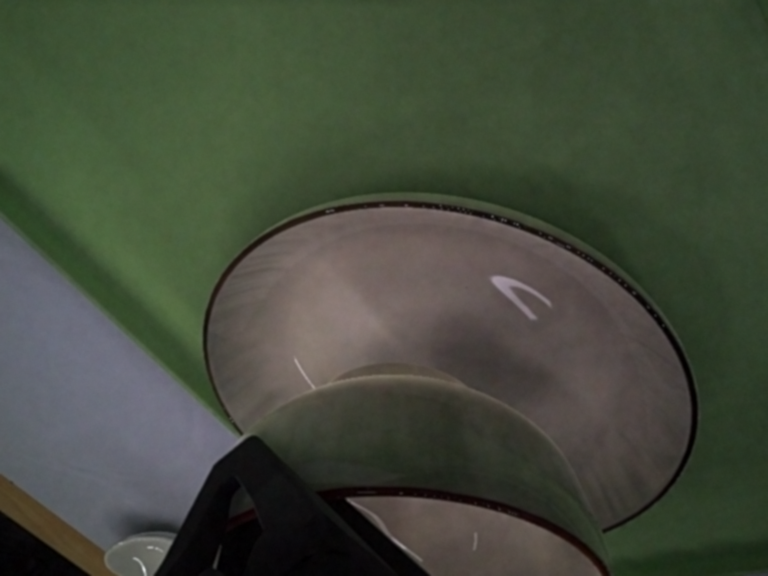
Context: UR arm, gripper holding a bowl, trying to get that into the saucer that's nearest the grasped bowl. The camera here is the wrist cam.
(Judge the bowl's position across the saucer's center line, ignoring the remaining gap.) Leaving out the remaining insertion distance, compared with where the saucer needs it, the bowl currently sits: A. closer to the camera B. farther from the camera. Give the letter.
A

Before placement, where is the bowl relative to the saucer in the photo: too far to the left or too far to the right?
It's too far to the left.

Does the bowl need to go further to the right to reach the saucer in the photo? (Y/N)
Y

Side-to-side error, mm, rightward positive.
-11 mm

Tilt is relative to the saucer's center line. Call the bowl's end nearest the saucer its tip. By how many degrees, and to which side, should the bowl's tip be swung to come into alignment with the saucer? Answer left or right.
11 degrees, right
